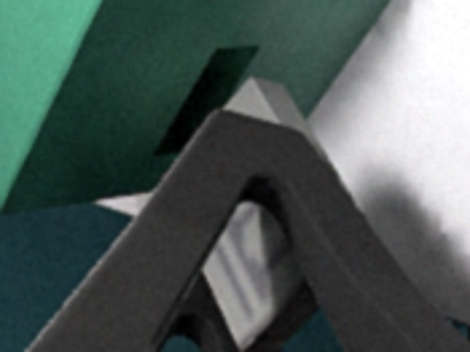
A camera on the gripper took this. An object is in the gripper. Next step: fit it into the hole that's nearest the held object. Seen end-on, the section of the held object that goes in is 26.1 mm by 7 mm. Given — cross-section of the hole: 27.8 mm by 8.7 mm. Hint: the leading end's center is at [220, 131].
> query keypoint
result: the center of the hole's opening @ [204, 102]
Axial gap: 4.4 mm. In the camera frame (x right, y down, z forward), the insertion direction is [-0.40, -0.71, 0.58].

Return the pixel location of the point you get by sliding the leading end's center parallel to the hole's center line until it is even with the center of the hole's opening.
[209, 109]

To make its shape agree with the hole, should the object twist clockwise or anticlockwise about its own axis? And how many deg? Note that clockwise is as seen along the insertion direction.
16° anticlockwise

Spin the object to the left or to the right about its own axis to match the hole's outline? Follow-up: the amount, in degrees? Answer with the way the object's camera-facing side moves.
16° left

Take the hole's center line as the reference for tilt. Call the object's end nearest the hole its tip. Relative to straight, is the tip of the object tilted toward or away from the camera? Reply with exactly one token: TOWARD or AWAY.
AWAY

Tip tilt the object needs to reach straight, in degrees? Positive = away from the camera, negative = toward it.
-6°

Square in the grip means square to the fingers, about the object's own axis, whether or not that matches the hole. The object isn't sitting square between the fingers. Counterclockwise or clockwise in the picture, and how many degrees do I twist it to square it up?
Counterclockwise, 16°

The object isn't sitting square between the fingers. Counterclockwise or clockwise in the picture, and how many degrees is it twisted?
Clockwise, 16°

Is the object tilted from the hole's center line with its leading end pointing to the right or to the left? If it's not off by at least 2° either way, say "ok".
ok

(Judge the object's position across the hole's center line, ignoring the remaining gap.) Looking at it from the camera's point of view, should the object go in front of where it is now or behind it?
front

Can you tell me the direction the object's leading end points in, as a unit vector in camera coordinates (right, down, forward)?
[-0.37, -0.66, 0.66]
